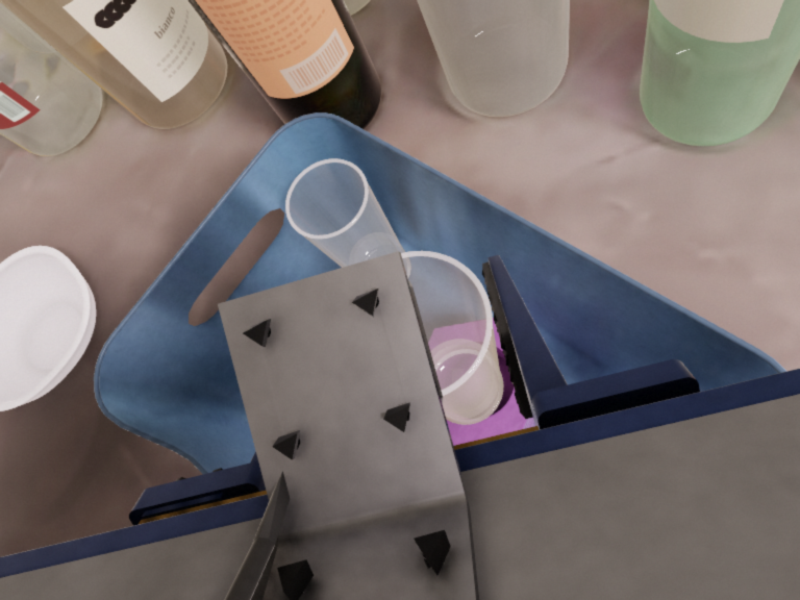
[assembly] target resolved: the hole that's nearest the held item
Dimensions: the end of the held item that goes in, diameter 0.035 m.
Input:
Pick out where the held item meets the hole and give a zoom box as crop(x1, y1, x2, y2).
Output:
crop(350, 270, 550, 470)
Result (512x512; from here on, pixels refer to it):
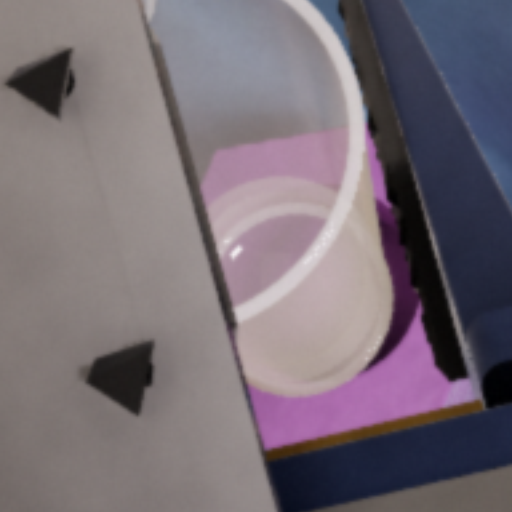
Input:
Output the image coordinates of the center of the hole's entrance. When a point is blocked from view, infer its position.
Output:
(320, 280)
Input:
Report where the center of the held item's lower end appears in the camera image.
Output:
(295, 298)
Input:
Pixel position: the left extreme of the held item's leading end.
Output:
(200, 303)
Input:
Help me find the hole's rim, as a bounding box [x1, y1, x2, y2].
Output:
[222, 183, 421, 381]
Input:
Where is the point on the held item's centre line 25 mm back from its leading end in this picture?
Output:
(273, 271)
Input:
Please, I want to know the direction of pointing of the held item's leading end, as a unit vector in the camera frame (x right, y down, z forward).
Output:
[0.25, 0.31, 0.92]
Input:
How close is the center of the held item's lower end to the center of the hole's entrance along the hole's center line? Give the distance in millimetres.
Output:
Hard to tell from nearly end-on: roughly 0 to 11 mm. A side view would help.
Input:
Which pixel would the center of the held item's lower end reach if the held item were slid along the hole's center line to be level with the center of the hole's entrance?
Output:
(299, 302)
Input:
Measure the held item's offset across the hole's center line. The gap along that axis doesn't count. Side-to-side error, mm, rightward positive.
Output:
-3.8 mm
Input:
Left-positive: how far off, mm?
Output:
3.8 mm
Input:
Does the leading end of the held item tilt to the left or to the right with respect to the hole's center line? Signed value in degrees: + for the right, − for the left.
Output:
-2
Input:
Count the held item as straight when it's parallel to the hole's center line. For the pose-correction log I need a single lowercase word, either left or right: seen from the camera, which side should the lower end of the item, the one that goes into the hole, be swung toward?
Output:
right
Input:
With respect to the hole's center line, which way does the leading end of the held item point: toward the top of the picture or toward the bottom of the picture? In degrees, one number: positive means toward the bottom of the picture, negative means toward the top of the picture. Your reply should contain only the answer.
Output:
-1
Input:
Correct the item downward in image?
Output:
No
